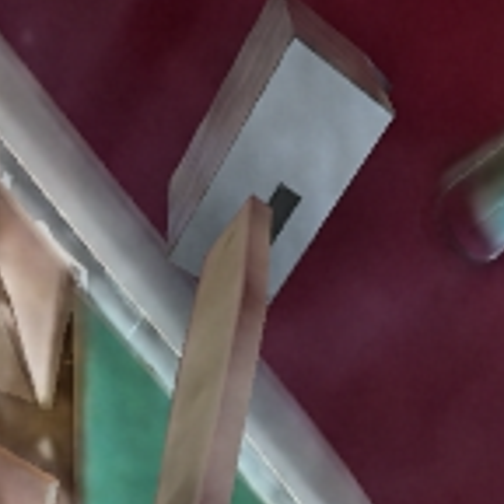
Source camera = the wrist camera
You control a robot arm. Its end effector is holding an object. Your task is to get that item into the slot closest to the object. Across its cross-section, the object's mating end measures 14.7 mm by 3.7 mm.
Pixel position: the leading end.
(237, 231)
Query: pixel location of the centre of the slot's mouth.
(264, 232)
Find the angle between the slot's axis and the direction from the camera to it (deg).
20
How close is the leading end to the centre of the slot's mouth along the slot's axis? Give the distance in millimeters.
12.8 mm
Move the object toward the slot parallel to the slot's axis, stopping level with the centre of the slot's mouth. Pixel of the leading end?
(234, 202)
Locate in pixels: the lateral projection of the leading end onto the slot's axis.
(269, 263)
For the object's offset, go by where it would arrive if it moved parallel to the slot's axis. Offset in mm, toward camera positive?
5.4 mm
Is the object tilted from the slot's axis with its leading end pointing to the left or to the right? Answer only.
Right
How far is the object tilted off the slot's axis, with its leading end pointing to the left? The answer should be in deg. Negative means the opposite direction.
-9
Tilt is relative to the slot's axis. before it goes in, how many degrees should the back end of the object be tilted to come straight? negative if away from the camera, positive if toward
+10°
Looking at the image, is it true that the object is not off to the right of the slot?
Yes
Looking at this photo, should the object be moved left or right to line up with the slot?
It should be moved right.
